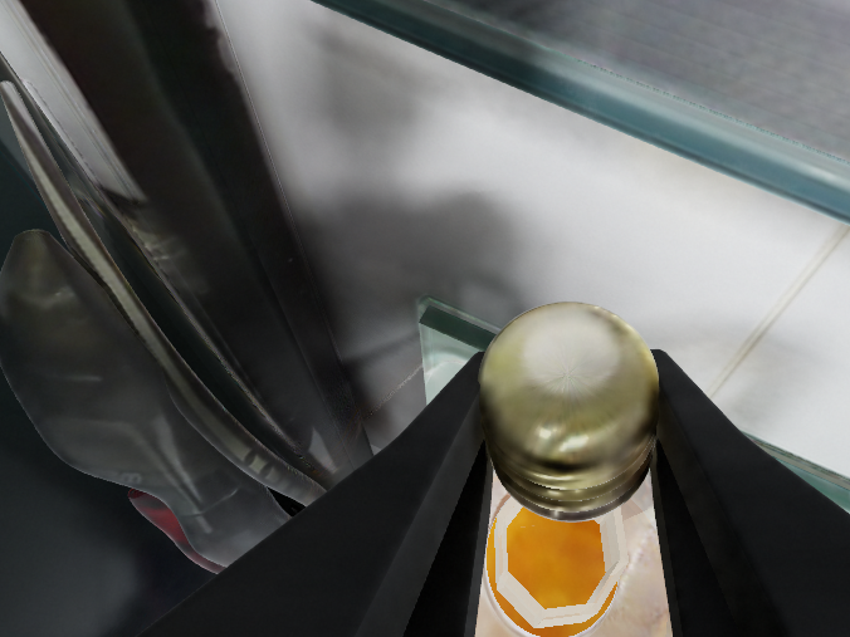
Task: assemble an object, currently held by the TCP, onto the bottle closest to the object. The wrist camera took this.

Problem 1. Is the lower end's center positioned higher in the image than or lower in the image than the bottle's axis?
Higher
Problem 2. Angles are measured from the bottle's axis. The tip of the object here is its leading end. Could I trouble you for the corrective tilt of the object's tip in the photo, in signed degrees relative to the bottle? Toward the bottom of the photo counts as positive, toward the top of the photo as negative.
-5°
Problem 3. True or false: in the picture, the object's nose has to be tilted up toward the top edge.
True
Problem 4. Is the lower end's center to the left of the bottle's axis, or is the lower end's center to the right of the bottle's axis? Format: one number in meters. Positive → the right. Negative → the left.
0.000
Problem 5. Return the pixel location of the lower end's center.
x=571, y=429
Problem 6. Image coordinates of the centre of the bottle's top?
x=562, y=536
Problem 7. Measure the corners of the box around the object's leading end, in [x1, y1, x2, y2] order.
[487, 353, 655, 521]
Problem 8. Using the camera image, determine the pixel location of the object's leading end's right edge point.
x=654, y=427
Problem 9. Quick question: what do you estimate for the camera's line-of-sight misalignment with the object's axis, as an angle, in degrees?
23
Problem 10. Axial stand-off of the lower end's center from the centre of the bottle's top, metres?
Hard to tell from nearly end-on: about 0.008 to 0.022 m. A look from the side would settle it.
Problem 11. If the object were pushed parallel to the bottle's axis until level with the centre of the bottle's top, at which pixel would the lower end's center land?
x=562, y=451
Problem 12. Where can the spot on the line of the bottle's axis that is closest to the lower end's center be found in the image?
x=572, y=520
